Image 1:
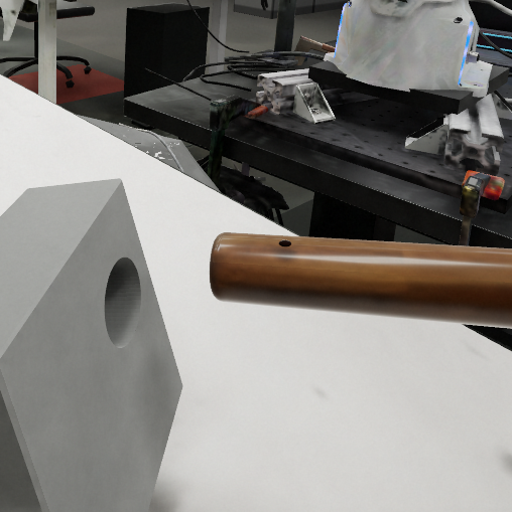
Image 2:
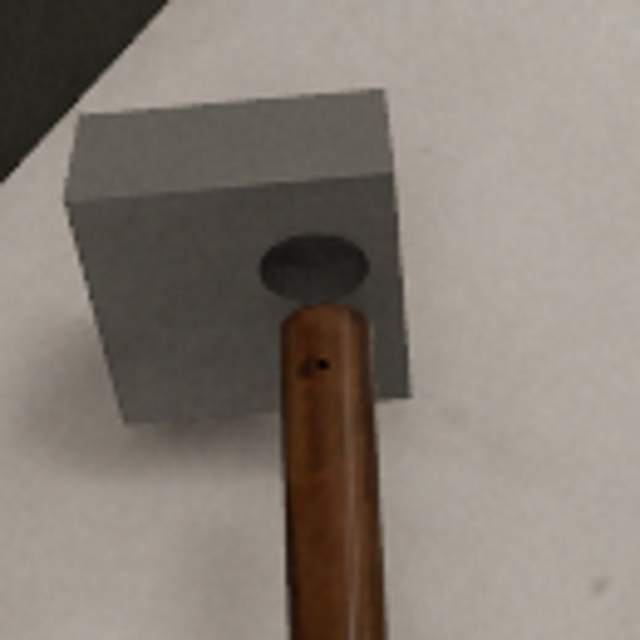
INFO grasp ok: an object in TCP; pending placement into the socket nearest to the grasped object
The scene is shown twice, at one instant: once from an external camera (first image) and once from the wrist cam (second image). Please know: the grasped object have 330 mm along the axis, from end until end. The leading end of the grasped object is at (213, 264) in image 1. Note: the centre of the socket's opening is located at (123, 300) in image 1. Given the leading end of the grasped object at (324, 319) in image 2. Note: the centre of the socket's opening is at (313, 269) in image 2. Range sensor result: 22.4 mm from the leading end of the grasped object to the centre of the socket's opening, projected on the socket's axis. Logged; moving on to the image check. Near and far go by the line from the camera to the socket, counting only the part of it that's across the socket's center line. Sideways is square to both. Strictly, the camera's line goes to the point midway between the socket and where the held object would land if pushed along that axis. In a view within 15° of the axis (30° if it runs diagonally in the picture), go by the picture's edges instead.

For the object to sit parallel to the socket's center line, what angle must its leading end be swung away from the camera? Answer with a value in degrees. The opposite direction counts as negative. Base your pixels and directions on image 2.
7
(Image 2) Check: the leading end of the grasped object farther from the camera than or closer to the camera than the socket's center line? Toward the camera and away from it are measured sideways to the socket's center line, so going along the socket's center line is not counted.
Closer
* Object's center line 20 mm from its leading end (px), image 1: (311, 272)
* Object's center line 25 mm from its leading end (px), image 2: (329, 432)
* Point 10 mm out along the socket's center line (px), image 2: (314, 302)
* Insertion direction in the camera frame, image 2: [-0.08, -0.64, 0.76]
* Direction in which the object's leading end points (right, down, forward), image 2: [-0.07, -0.73, 0.68]
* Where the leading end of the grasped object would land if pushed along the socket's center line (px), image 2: (321, 241)
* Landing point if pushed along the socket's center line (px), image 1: (119, 268)
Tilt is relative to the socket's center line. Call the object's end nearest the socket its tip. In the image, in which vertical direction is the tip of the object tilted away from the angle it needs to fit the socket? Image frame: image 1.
Up
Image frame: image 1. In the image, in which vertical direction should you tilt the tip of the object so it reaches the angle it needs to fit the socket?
Down
